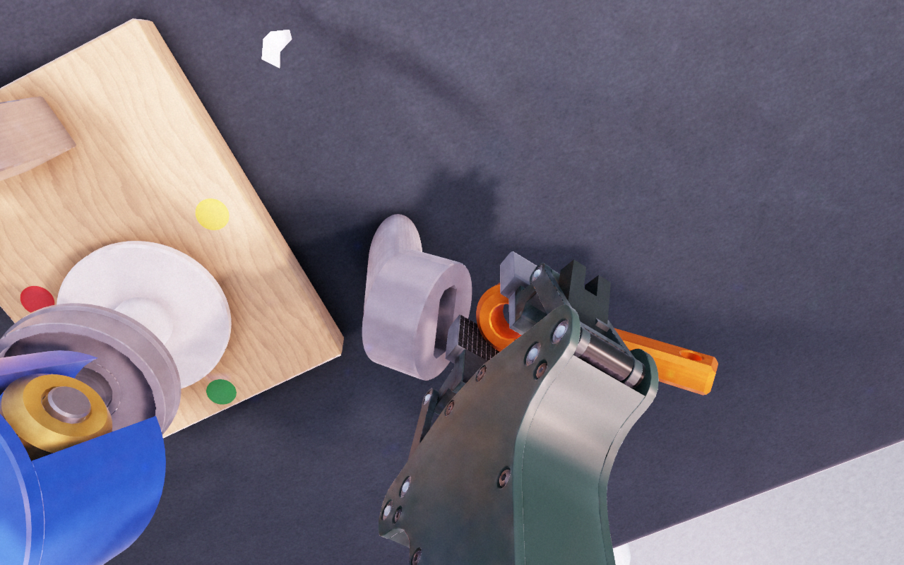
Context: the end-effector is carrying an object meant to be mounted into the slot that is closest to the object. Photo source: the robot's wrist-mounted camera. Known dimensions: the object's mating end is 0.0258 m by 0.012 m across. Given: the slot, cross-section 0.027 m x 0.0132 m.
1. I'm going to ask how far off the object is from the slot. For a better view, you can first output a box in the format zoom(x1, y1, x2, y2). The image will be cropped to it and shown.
zoom(390, 70, 780, 460)
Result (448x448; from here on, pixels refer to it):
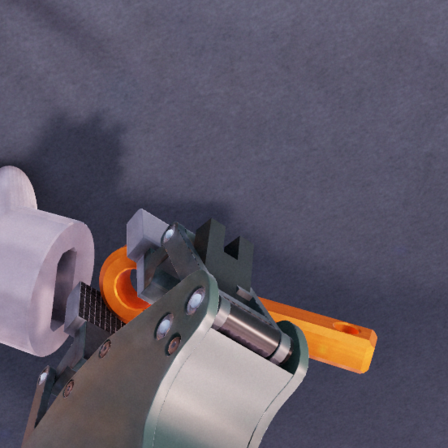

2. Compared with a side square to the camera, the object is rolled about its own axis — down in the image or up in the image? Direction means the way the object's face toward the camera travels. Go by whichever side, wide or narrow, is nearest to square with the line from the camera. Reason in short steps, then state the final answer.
Across its leading end, its midline runs from [101, 290] to [106, 254]
Square to the camera, that would run from [98, 291] to [109, 254]
So it's rolled about 22° down in the image
Final answer: Down

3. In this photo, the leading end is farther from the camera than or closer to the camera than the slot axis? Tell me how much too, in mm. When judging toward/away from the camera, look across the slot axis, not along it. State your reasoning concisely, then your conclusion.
Leading end at [104, 272], slot at [63, 289]
Gap along the axis ≈ 9.8 mm
Pushed straight in, it lands at [76, 264]
Its miss has a component of 5.2 px farther from the camera
Scale that way ≈ 1.19 px/mm
Offset = 5.2 / 1.19 = 4.4 mm
Final answer: 4.4 mm farther

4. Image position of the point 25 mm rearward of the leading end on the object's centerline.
[178, 294]

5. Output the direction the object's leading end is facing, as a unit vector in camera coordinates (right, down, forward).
[-0.88, -0.25, 0.41]

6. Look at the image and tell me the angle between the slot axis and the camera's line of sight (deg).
67

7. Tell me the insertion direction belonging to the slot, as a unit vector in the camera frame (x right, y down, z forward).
[-0.88, -0.26, 0.39]

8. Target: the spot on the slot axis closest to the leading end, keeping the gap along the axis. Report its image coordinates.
[91, 298]

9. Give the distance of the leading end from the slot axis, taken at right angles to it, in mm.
10.0
